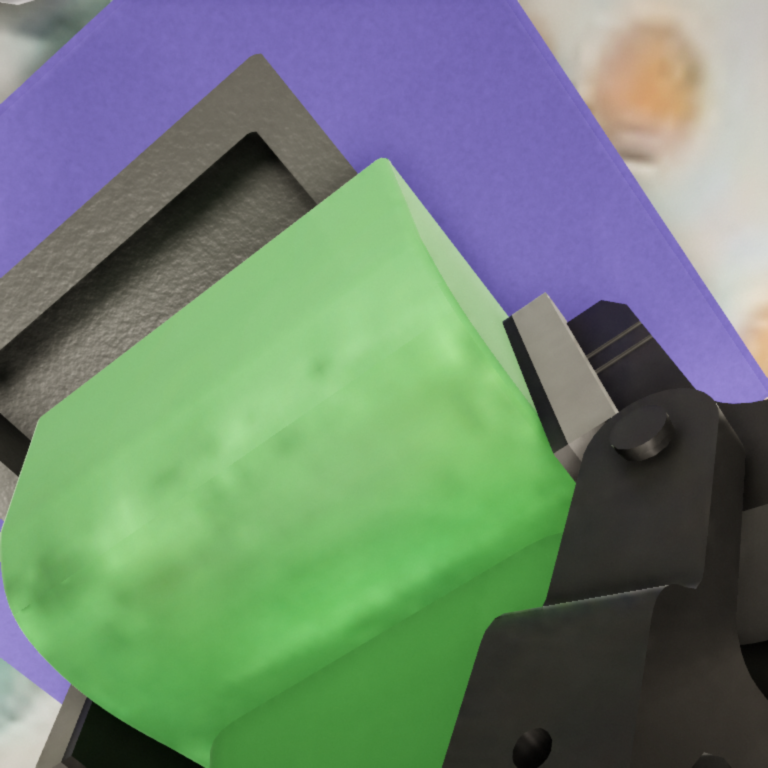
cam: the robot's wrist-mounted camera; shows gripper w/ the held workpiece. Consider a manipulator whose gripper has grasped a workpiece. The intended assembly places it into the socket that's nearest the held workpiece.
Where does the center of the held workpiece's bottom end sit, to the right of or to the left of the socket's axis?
right
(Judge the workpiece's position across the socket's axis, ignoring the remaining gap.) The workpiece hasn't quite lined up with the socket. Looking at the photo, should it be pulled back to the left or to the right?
It should be pulled back to the left.
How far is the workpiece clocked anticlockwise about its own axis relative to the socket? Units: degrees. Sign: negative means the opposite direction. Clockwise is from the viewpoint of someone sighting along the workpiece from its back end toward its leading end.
-1
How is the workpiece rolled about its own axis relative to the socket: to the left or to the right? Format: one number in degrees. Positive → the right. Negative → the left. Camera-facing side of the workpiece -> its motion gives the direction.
1
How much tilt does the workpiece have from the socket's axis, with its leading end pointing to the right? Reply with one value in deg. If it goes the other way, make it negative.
-1
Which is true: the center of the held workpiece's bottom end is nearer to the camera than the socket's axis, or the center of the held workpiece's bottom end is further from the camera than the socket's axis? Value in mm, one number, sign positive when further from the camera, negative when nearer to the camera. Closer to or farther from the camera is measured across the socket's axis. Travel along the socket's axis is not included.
-1.4
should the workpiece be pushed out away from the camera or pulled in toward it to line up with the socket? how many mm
pushed out away from the camera, 1.4 mm
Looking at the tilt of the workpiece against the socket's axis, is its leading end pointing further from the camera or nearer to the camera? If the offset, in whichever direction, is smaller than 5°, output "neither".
nearer
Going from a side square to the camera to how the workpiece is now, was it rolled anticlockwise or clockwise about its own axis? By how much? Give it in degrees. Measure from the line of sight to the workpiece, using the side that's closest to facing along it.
31° anticlockwise
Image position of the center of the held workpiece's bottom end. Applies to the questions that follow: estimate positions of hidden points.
(339, 433)
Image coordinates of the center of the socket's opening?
(237, 420)
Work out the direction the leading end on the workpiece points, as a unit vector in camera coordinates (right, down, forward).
[-0.13, -0.56, 0.82]
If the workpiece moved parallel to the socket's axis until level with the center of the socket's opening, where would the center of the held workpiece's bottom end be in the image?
(334, 407)
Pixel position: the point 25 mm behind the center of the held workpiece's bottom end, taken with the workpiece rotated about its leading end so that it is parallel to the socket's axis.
(355, 513)
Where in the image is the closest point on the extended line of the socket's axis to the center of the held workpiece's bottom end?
(234, 447)
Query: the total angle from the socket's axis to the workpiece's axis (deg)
14
